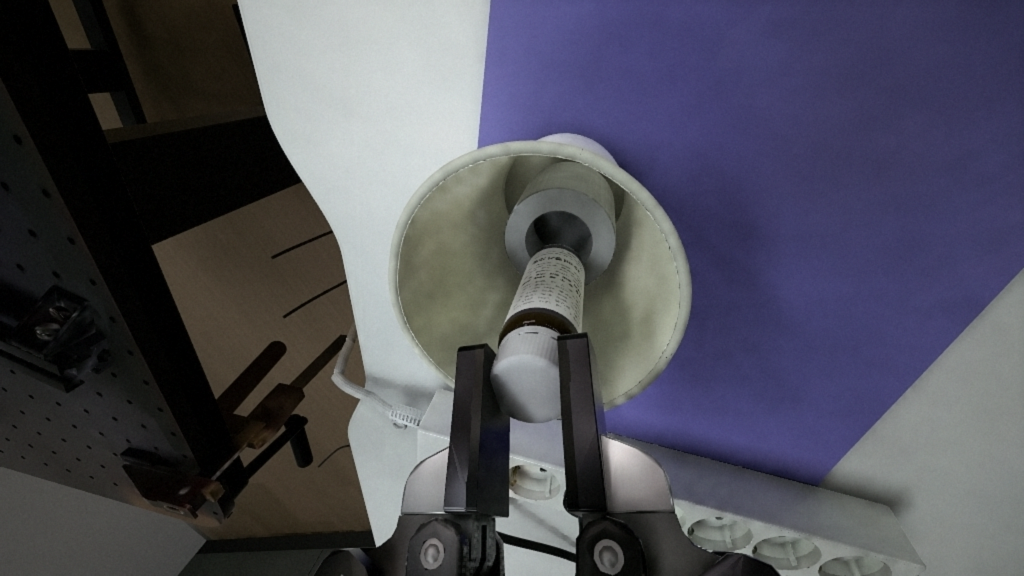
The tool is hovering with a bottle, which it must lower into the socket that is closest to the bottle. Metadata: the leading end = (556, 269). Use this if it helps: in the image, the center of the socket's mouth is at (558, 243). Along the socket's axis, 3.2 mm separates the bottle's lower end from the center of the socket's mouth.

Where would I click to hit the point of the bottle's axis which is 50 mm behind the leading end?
(541, 330)

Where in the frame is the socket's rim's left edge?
(525, 235)

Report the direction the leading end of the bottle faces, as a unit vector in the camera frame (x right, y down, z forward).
[0.19, -0.42, 0.89]

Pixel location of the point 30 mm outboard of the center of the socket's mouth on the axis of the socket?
(549, 277)

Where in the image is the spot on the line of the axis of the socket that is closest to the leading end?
(557, 246)

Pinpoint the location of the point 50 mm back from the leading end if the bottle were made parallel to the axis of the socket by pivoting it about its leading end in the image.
(539, 342)

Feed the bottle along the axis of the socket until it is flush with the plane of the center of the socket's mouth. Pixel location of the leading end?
(557, 266)

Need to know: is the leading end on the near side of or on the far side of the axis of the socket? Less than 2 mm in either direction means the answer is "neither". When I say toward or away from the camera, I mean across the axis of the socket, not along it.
far side

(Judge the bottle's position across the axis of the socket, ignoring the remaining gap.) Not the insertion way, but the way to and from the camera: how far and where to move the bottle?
10.6 mm closer to the camera

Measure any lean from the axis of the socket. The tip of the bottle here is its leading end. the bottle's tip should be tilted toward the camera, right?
yes

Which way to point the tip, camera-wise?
Toward the camera.

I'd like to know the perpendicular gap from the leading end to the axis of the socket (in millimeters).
10.7 mm

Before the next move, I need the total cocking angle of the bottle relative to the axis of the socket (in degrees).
5 deg
